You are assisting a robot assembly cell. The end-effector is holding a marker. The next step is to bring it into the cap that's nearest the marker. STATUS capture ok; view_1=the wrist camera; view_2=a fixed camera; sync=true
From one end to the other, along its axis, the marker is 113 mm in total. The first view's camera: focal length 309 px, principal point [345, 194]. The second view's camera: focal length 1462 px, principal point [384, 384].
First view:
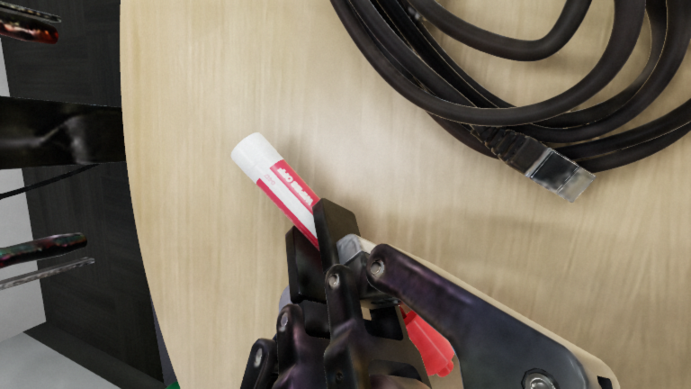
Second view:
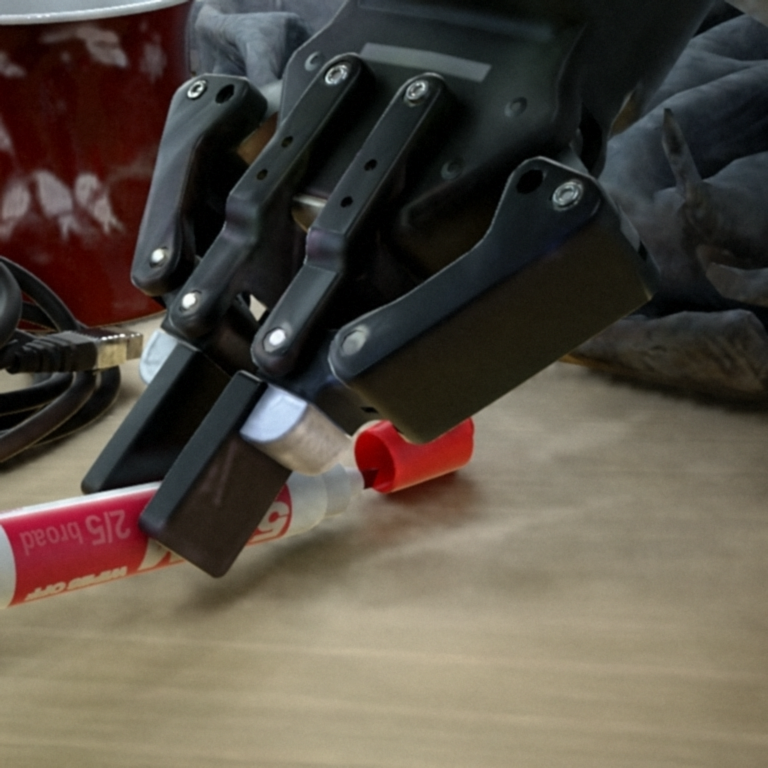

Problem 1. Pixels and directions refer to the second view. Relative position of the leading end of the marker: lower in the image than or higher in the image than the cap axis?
lower
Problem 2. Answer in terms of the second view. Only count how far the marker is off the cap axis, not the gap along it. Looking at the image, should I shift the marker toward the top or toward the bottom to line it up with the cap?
Shift it toward the top of the image.
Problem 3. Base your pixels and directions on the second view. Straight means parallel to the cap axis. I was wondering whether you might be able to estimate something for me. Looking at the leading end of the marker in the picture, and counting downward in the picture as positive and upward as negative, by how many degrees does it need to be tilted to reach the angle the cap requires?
-9°
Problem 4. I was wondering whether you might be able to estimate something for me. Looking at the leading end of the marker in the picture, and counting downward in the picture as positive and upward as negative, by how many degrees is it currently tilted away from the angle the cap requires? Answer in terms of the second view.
+9°
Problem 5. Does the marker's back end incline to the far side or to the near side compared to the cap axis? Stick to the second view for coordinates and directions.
near side
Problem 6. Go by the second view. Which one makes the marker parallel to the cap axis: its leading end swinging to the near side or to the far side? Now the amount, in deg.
near side, 4°
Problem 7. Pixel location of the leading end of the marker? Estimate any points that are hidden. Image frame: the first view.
[404, 317]
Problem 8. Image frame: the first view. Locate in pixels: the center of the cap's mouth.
[406, 319]
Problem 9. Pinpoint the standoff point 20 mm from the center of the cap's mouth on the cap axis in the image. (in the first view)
[378, 286]
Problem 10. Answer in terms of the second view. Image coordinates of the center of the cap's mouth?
[375, 461]
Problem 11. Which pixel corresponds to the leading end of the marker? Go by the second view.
[376, 473]
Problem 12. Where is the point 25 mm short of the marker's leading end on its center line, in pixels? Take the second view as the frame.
[289, 492]
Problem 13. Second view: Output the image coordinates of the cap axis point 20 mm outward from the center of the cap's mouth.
[308, 490]
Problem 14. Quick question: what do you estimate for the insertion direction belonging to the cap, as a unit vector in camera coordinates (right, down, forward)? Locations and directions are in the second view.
[0.74, -0.29, 0.61]
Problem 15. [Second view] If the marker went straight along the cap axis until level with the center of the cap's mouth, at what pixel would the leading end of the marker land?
[378, 472]
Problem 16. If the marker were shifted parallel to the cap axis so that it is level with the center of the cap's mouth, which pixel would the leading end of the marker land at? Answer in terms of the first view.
[405, 318]
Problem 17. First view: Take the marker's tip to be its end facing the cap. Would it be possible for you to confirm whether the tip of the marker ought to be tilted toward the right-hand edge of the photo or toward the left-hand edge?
It ought to be tilted toward the left-hand edge.
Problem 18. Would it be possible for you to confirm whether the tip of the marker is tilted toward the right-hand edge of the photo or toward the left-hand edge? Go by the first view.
It is tilted toward the right-hand edge.
